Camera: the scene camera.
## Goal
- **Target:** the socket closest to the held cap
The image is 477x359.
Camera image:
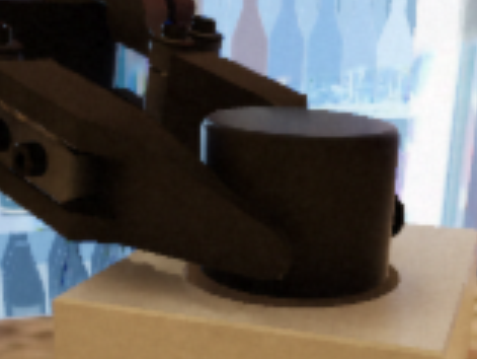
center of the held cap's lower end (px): [293, 266]
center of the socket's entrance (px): [291, 270]
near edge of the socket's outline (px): [290, 308]
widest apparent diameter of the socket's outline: 217 px
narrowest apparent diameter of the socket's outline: 66 px
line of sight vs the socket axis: 72.3°

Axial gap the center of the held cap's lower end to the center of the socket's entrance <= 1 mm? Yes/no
yes
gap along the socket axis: 0.0006 m
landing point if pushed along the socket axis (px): [293, 269]
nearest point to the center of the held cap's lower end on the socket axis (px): [292, 267]
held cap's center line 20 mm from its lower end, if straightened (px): [298, 145]
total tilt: 1.1°
